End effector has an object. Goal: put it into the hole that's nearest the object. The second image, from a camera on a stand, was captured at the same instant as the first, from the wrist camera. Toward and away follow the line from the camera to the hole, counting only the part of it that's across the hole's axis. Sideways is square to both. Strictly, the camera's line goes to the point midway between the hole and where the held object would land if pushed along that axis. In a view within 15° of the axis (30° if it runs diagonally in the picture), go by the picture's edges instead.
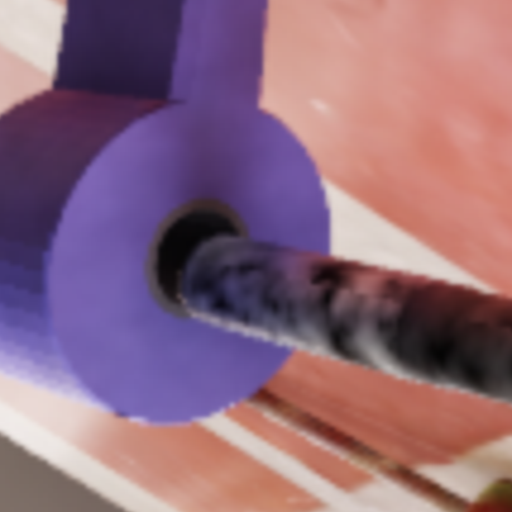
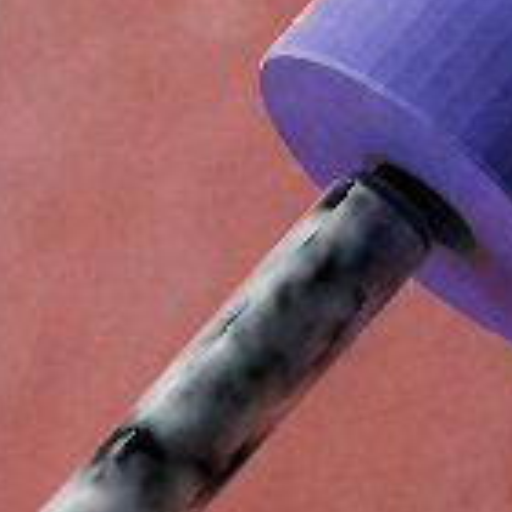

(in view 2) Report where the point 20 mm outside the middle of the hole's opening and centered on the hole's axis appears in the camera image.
(259, 397)
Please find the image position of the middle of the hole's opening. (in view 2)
(425, 209)
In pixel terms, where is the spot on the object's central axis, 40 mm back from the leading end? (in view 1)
(451, 335)
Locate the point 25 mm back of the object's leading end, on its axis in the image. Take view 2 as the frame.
(185, 439)
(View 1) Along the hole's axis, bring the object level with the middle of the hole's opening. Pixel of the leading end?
(206, 275)
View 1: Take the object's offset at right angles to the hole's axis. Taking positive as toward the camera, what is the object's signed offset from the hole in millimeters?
-1.5 mm
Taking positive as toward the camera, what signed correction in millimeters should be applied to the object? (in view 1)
+1.5 mm
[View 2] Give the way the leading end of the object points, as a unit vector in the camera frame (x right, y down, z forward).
[0.64, -0.71, 0.29]
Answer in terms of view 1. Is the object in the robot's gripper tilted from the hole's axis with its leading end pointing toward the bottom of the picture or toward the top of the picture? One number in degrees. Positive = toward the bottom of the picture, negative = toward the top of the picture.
0
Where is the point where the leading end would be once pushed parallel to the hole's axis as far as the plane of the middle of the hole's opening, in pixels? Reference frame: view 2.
(403, 193)
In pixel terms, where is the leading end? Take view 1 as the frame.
(212, 277)
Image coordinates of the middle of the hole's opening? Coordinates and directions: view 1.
(199, 258)
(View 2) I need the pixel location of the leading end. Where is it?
(394, 204)
